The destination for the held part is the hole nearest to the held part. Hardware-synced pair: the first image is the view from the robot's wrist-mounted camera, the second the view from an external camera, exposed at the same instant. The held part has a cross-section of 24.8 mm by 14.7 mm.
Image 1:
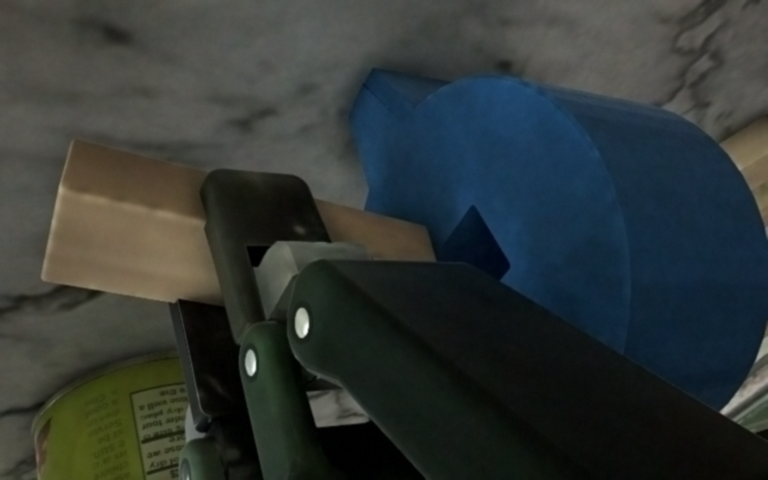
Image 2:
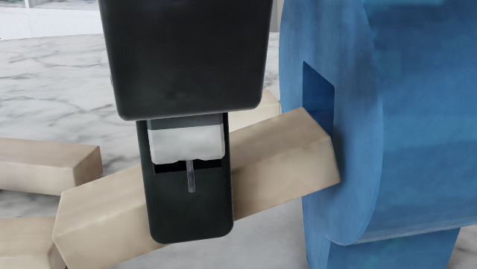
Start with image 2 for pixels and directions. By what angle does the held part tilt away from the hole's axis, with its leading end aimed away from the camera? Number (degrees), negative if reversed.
-7

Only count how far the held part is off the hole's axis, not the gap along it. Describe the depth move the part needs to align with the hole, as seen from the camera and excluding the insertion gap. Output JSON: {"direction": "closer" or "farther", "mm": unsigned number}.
{"direction": "farther", "mm": 8.2}

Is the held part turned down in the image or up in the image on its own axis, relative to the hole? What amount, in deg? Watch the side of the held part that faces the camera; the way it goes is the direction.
2 deg up

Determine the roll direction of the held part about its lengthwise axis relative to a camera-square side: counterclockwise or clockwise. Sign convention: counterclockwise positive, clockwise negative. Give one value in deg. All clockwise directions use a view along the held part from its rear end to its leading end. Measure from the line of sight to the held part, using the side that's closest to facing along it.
-28
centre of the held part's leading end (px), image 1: (409, 283)
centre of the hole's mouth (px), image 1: (458, 276)
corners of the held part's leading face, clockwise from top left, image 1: (427, 224), (441, 271), (391, 340), (381, 294)
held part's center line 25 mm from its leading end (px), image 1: (308, 262)
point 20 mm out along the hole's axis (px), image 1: (381, 278)
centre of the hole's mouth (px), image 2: (316, 100)
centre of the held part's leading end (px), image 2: (321, 142)
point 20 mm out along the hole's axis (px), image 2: (252, 107)
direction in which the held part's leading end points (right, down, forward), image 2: [0.94, -0.33, 0.06]
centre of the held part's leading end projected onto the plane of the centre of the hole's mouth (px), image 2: (330, 140)
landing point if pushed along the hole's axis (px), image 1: (418, 283)

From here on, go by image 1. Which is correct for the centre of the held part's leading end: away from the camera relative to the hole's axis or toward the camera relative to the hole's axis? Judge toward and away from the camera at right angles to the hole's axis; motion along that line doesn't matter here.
away

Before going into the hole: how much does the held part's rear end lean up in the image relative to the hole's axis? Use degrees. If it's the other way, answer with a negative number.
12

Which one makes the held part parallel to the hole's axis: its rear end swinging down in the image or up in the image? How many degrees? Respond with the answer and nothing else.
12 deg down
